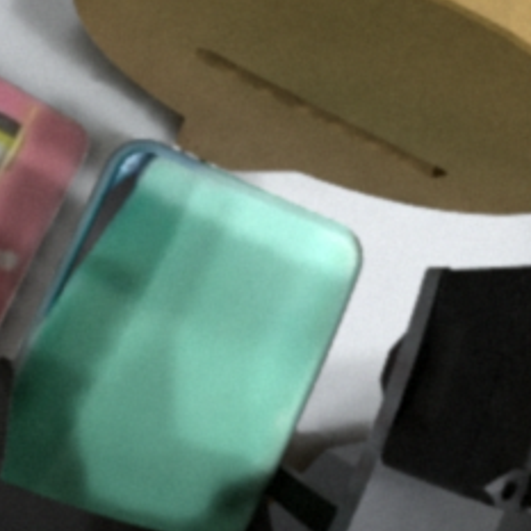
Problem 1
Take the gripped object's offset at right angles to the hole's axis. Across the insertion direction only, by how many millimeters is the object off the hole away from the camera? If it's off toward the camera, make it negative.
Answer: +10.0 mm
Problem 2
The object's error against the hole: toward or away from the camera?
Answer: Away
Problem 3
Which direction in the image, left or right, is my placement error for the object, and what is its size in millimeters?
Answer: Left, 12.5 mm
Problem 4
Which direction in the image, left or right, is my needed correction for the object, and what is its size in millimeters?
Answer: Right, 12.5 mm
